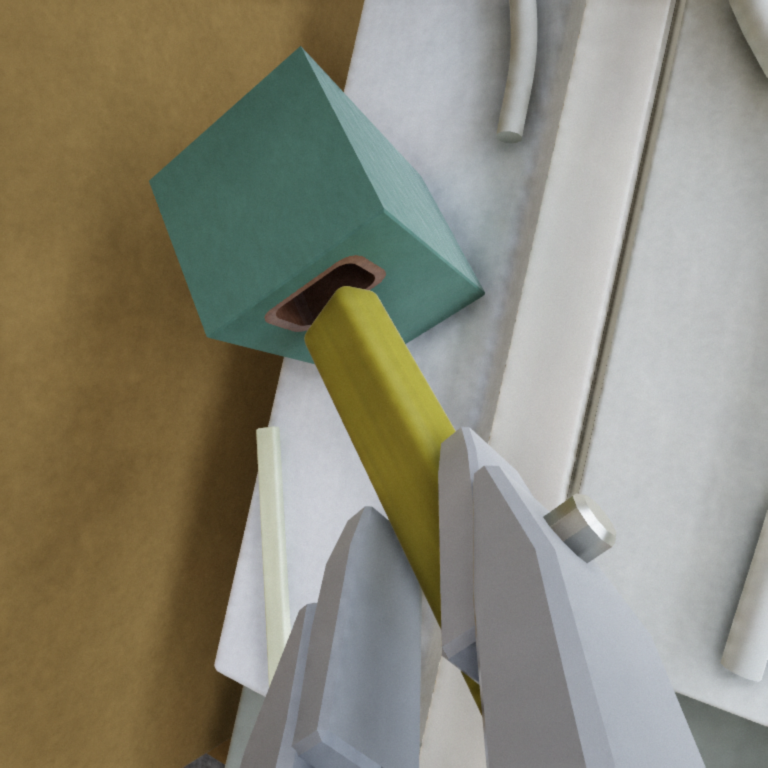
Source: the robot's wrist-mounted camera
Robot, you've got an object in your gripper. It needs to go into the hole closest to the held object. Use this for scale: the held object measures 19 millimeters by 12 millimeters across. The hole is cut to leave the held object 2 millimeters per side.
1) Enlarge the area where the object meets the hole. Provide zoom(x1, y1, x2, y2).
zoom(140, 230, 520, 610)
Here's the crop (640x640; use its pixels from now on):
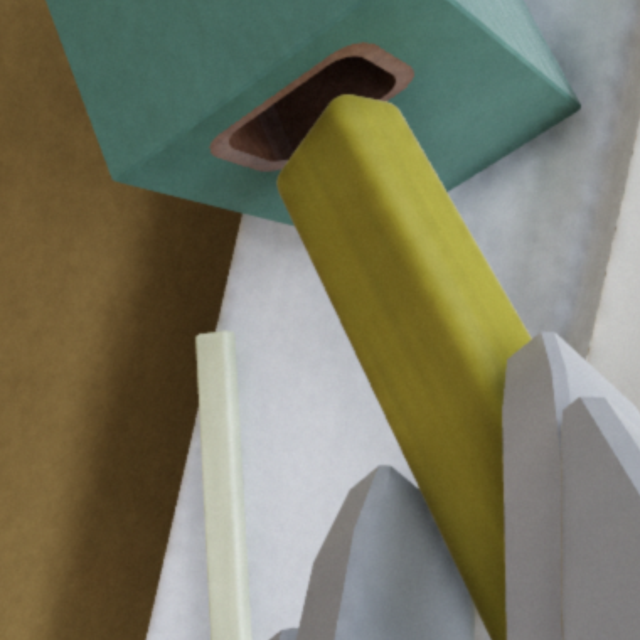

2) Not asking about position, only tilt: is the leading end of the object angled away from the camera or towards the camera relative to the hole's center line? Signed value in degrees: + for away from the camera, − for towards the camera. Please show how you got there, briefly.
If it were straight, the object would be seen about 65° from end-on
It's seen about 54° from end-on
Its rear end leans 65 - 54 = 11° towards the camera, so its leading end points away from the camera
Answer: 11

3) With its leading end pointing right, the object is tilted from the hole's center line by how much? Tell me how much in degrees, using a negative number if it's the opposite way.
-3

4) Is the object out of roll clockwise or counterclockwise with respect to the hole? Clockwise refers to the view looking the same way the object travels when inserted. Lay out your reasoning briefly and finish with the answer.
Across its leading end, its midline runs from (298, 181) to (366, 90)
Matched to the hole, that would run from (283, 177) to (380, 96)
So it's rolled about 19° counterclockwise
Answer: Counterclockwise

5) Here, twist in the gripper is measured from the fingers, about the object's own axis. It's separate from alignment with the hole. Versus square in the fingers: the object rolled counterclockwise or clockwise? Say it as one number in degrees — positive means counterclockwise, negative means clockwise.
13

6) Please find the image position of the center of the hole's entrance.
(313, 112)

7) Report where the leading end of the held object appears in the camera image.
(331, 137)

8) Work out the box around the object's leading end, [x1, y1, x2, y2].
[266, 83, 397, 185]

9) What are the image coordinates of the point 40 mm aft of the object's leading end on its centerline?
(457, 378)

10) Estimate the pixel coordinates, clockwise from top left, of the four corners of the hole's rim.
(217, 143), (350, 49), (405, 82), (282, 165)

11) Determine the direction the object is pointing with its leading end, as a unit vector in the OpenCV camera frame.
[-0.41, -0.78, 0.48]

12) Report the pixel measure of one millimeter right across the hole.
7.2

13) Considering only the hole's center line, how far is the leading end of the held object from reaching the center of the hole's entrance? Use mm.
4.8 mm

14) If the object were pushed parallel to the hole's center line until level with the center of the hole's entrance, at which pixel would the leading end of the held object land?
(318, 109)

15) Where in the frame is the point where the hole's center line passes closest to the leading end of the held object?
(326, 140)

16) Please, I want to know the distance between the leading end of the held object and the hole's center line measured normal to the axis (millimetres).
0.8 mm
